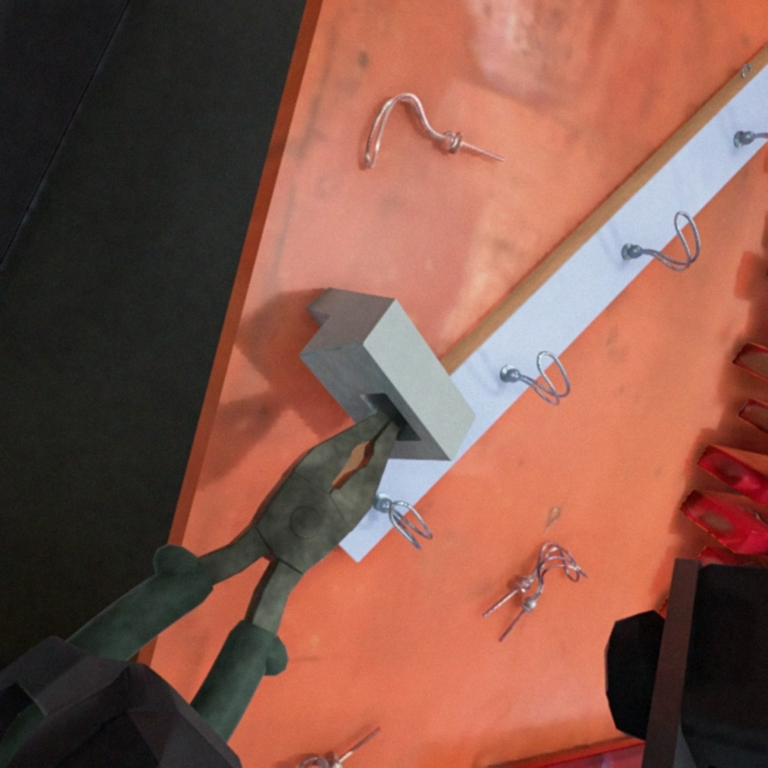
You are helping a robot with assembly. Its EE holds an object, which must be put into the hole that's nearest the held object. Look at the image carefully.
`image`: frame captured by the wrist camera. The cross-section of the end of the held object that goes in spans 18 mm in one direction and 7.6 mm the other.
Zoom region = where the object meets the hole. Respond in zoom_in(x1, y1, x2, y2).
zoom_in(190, 320, 510, 640)
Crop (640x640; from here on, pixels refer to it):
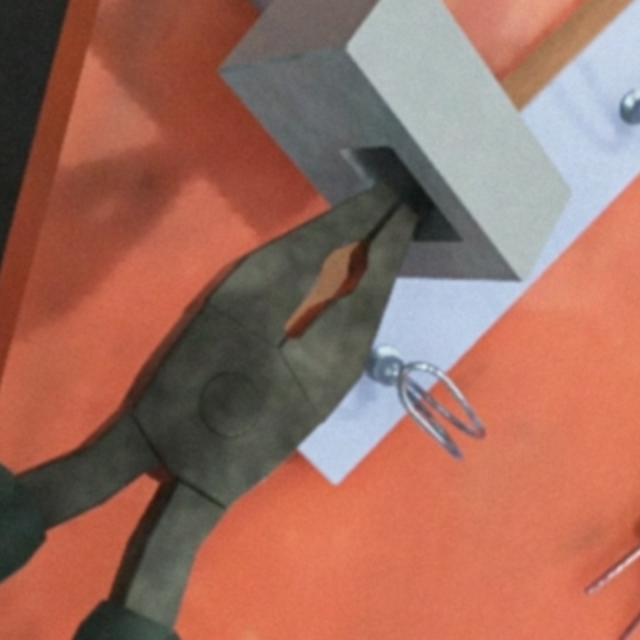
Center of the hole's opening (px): (402, 196)
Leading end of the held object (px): (395, 201)
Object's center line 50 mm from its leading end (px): (186, 439)
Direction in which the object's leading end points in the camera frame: [0.57, -0.62, 0.54]
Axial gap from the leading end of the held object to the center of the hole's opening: 1 mm
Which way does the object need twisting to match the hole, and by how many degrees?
Clockwise, 18.8°
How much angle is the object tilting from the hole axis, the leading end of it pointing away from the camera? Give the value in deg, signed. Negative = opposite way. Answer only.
1.4
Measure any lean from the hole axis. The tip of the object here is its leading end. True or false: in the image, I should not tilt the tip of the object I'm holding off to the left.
False
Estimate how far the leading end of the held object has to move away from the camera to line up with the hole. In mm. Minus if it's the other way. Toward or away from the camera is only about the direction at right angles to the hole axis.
0
